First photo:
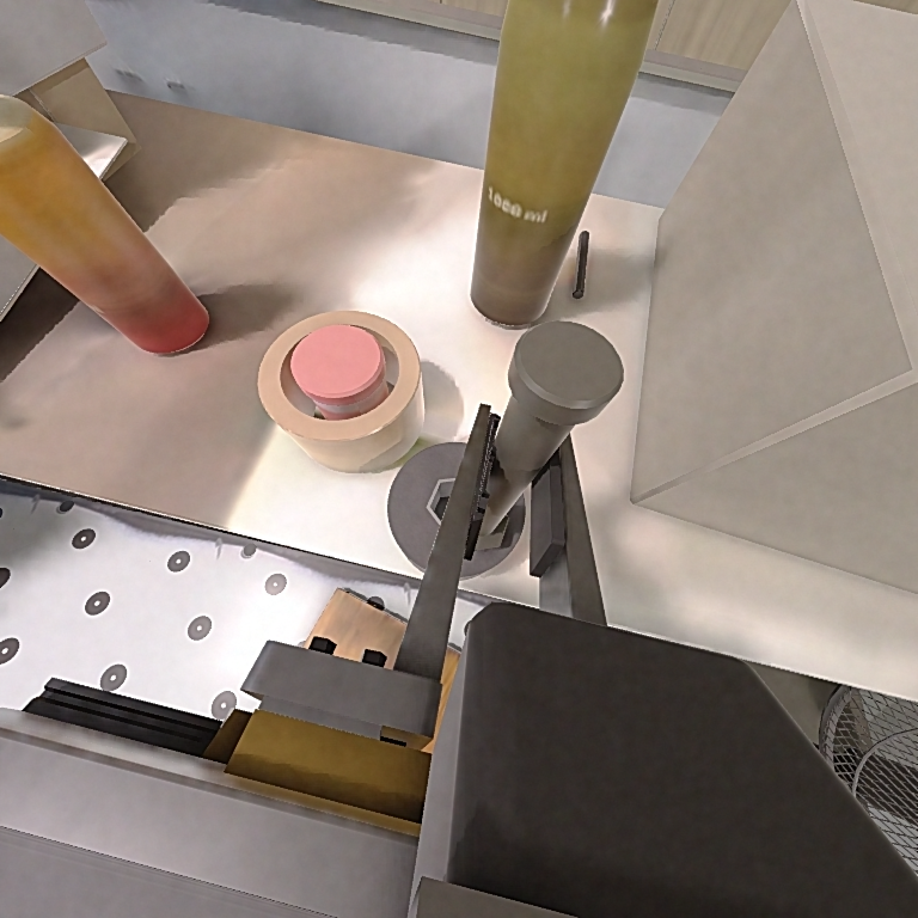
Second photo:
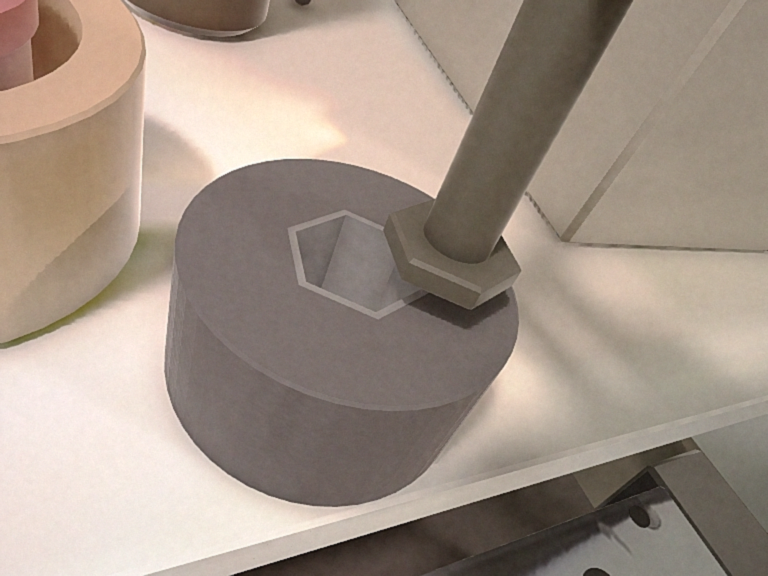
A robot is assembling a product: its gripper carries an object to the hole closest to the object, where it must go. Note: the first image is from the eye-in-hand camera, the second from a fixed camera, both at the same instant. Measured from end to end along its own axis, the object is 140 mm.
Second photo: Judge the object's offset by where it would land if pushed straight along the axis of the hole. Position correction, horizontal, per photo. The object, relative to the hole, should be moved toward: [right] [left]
Left
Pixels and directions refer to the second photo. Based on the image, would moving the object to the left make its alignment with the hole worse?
No
